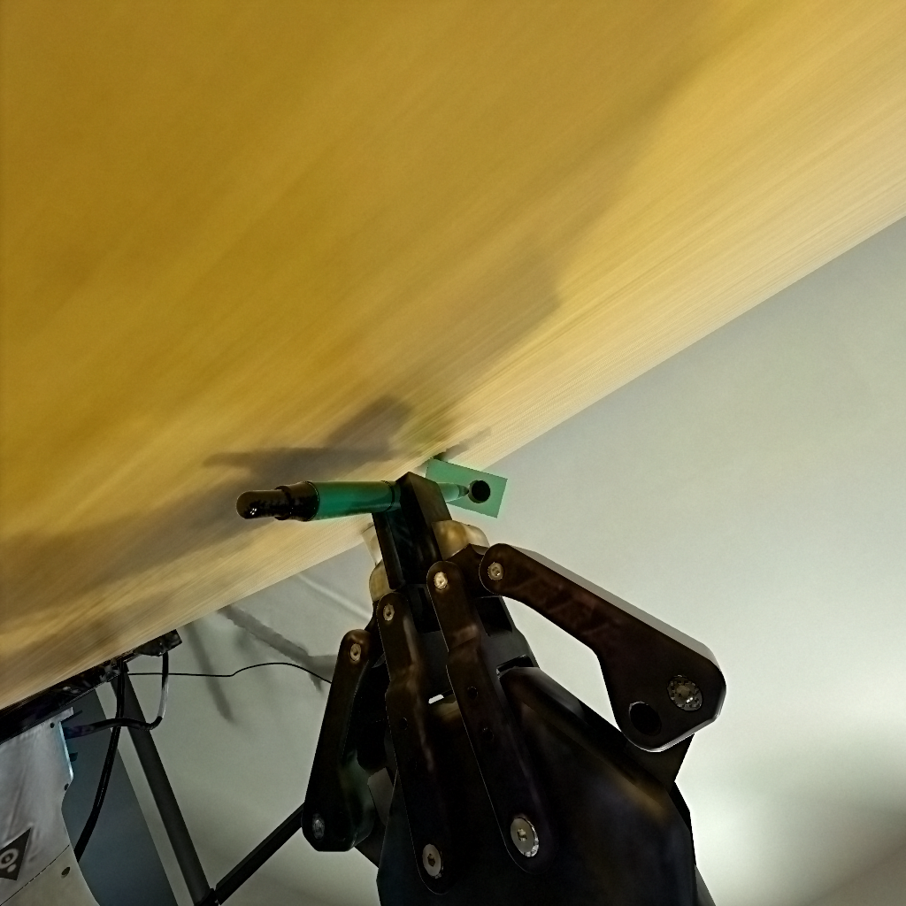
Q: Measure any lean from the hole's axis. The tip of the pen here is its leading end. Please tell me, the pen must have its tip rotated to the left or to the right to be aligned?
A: To the left.
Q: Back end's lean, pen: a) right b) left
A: b
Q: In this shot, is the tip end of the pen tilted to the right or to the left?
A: It's tilted to the right.
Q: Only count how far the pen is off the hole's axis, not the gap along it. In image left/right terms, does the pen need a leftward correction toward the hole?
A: No
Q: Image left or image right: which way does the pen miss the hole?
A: Image left
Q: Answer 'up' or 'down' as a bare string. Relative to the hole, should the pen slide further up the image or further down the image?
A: down
